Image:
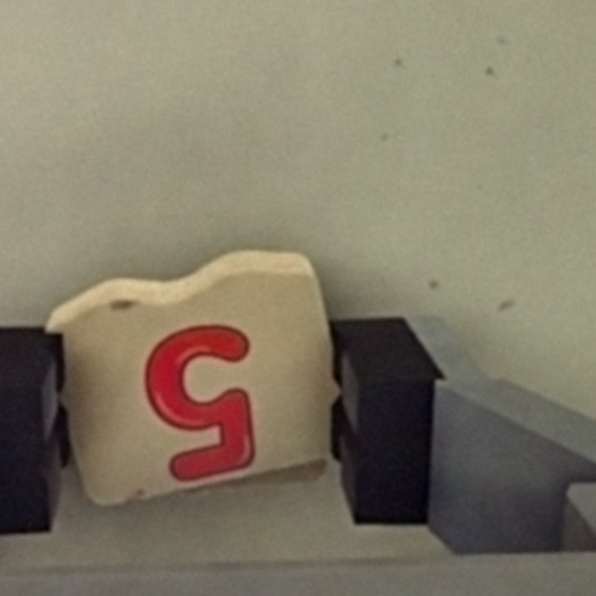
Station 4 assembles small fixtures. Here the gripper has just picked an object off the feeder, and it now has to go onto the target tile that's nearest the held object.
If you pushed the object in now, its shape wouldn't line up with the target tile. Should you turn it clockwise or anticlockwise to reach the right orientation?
Turn it clockwise.
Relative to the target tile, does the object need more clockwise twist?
Yes.
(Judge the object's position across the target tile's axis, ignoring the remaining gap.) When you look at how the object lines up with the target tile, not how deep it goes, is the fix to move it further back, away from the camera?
Yes
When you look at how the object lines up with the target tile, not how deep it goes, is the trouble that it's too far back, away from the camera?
No
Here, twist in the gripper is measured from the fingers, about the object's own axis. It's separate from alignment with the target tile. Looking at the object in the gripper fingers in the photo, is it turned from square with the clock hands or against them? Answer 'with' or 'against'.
against
